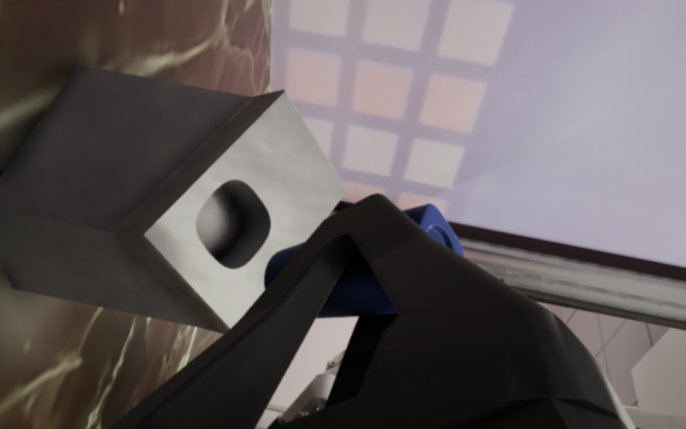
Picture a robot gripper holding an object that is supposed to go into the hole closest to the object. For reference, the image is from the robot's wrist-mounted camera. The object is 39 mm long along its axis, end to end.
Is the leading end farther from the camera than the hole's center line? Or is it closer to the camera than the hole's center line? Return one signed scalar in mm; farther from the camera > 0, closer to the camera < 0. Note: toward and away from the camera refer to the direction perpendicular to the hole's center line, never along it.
-3.7
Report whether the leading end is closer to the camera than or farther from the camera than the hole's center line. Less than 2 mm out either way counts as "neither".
Closer
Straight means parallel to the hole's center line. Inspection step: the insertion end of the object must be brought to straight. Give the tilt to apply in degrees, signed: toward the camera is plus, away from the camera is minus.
-4°
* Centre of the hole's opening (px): (235,224)
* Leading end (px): (289,284)
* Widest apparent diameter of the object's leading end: 71 px
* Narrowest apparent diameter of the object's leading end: 50 px
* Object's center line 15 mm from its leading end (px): (340,274)
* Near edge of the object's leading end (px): (263,282)
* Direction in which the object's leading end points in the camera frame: [-0.76, 0.22, 0.61]
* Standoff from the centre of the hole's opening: 29.0 mm
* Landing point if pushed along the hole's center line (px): (218,273)
